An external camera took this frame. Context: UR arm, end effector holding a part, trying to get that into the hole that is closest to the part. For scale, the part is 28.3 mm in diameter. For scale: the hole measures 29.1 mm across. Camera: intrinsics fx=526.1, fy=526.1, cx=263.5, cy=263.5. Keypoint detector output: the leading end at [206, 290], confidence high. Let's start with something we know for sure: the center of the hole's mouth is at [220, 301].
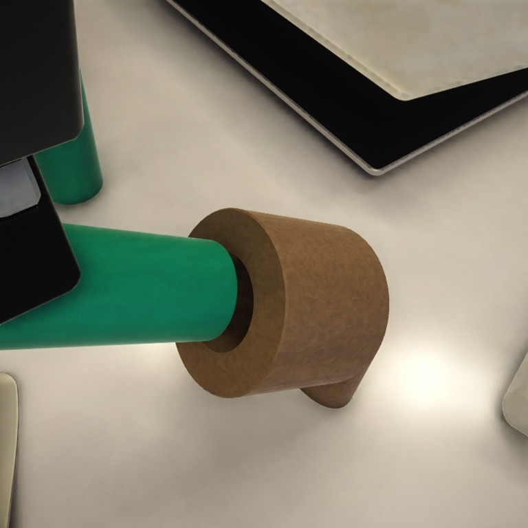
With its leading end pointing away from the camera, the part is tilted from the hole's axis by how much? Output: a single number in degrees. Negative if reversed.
0
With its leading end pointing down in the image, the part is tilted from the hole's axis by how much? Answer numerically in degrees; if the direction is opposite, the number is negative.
0
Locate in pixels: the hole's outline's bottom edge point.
[219, 352]
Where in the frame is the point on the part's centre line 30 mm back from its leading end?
[105, 286]
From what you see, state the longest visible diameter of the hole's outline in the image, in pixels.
102 px
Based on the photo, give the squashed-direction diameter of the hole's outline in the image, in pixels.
62 px
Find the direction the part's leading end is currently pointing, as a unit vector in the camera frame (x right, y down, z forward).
[0.74, 0.06, 0.67]
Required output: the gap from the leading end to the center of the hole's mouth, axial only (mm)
5.6 mm
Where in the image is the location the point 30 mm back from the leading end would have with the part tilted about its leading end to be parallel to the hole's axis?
[105, 287]
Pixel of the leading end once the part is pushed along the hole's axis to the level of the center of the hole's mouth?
[222, 290]
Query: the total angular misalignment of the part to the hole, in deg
0 deg
